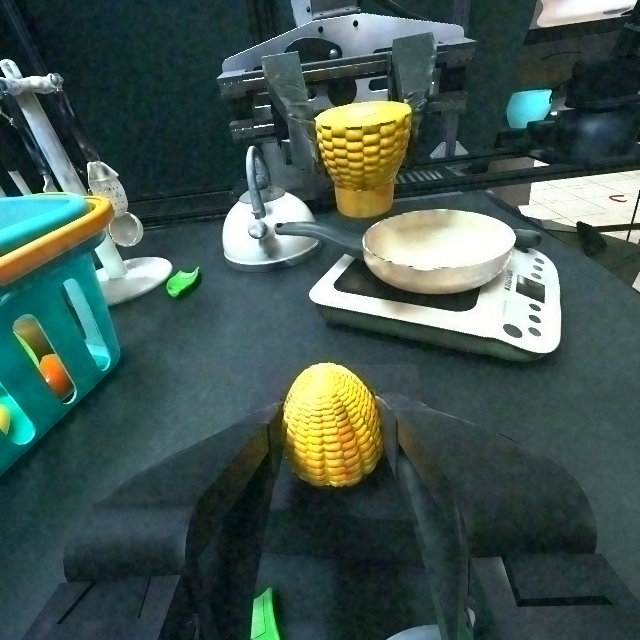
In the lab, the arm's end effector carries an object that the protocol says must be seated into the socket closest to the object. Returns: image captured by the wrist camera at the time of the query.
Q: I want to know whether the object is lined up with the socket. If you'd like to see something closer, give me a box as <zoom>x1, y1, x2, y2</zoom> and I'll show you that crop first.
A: <zoom>220, 270, 490, 540</zoom>
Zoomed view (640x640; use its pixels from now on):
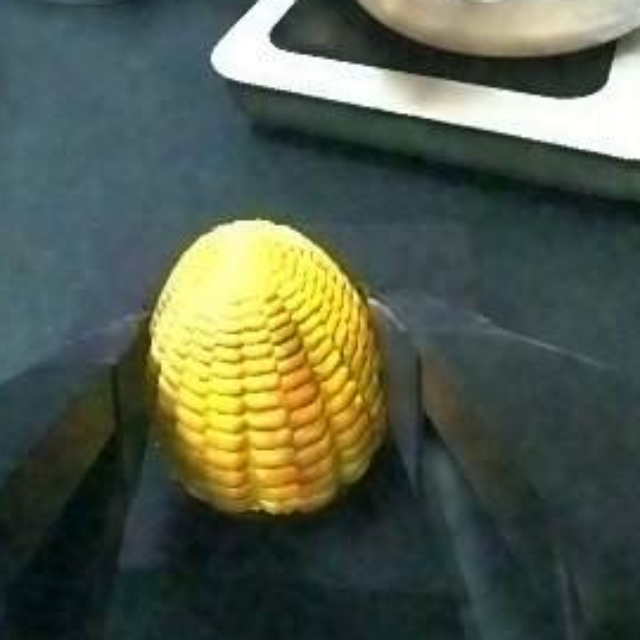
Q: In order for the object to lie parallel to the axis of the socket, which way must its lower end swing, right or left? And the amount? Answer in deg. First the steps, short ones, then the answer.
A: Lower end at (268, 401)
30 mm back along its center line: (248, 283)
If it were straight, that would be at (249, 279)
The difference has a component of 1.0 px left
At about 6.91 px/mm, that's 1.0 / 6.91 = 0.1 mm
Its tail end leans asin(0.1 / 30) = 0° that way
Answer: 0 deg
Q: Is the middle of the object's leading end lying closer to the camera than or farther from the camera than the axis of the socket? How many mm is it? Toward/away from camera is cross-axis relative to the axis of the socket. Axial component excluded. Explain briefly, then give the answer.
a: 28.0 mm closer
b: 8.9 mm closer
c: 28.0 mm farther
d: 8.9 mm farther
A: Lower end at (268, 401), socket at (269, 409)
Gap along the axis ≈ 15.8 mm
Pushed straight in, it lands at (276, 453)
Its miss has a component of 44.1 px closer to the camera
Scale that way ≈ 4.95 px/mm
Offset = 44.1 / 4.95 = 8.9 mm
Answer: b
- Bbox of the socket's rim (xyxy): [158, 320, 382, 521]
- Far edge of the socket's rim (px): (255, 321)
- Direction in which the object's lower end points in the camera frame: [0.12, 0.79, 0.61]
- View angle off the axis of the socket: 34 deg
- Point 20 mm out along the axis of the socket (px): (258, 342)
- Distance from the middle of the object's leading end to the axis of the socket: 8.9 mm
